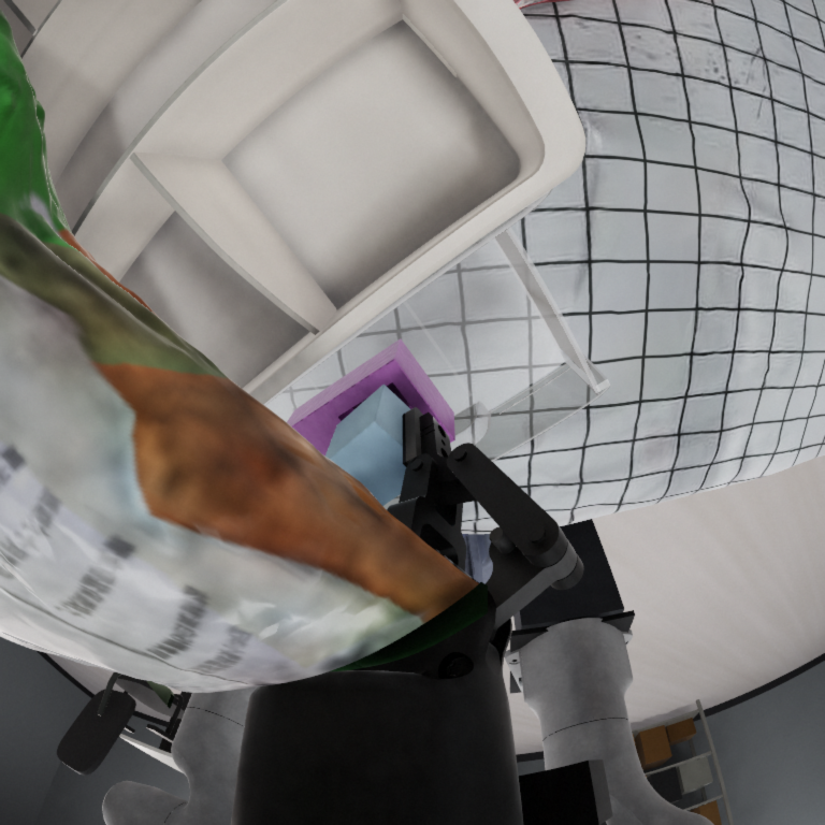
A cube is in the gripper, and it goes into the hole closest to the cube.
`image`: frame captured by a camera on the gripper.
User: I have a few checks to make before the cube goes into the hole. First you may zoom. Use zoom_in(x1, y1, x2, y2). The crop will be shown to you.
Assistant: zoom_in(310, 350, 480, 520)
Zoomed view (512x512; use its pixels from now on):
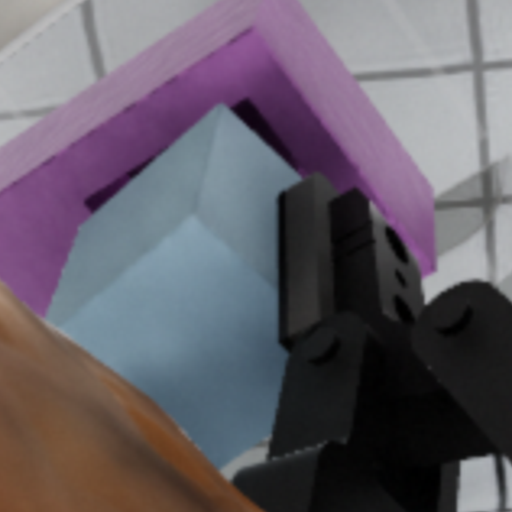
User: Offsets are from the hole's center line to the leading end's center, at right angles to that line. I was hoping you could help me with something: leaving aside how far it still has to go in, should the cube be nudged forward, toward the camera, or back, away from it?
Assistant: back
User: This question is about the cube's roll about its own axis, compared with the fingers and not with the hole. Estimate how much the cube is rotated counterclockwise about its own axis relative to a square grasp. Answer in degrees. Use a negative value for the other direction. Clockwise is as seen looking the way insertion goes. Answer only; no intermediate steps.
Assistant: 9
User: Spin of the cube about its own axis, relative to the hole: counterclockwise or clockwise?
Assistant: counterclockwise
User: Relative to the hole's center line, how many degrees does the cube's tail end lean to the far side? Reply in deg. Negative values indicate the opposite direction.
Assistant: 1
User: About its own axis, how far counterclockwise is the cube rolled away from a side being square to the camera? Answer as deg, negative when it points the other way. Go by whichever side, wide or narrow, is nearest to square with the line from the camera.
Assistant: -35
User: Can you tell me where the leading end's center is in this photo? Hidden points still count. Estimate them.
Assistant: x=222, y=232
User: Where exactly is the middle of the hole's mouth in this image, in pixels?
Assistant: x=225, y=228
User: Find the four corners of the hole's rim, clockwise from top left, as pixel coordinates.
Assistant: x=81, y=201, x=247, y=96, x=369, y=256, x=205, y=346
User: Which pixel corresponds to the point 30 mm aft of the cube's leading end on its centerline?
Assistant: x=201, y=339
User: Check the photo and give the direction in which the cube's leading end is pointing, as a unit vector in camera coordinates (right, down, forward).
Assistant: [0.05, -0.50, 0.87]
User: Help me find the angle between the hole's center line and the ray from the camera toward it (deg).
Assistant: 31 degrees
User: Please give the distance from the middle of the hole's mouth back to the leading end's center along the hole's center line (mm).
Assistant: 8.3 mm
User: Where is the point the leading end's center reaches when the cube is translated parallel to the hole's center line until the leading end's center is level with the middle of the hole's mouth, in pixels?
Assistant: x=228, y=209
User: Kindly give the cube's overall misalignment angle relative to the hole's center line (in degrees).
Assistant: 2 degrees
